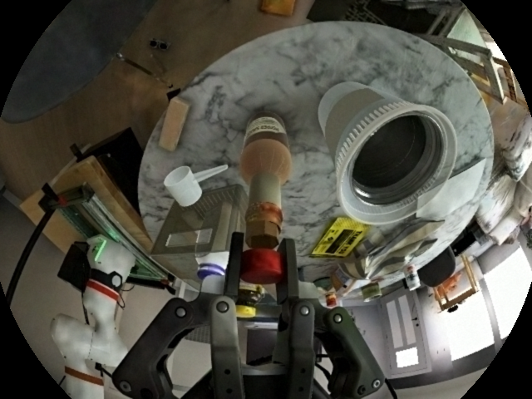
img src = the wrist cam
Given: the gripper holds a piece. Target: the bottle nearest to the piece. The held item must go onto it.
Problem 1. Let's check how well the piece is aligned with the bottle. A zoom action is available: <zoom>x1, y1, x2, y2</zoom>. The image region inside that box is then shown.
<zoom>210, 200, 310, 300</zoom>
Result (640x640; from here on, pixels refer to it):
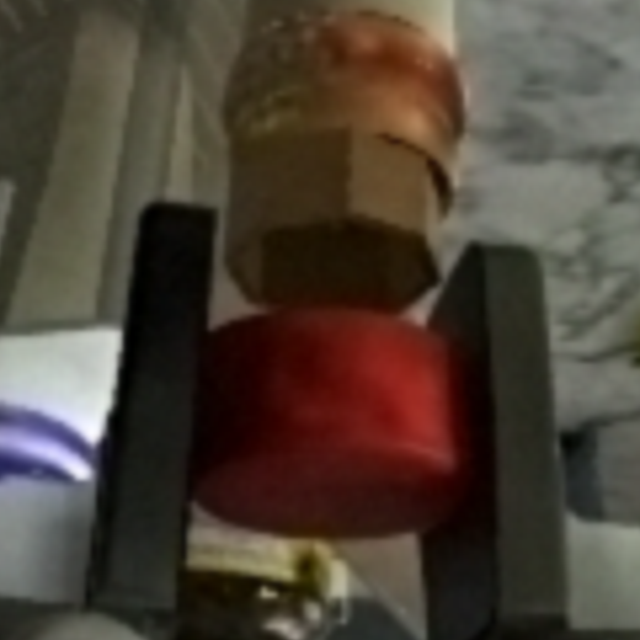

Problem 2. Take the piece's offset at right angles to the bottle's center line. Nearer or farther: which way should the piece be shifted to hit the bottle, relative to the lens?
Nearer

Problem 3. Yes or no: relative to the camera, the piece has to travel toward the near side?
Yes

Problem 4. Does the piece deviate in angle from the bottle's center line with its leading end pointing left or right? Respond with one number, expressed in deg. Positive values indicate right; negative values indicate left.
1
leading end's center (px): (323, 371)
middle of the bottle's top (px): (331, 271)
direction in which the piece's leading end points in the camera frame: [0.03, -0.70, 0.71]
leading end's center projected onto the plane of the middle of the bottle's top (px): (326, 286)
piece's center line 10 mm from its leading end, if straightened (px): (319, 468)
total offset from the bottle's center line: 3 mm
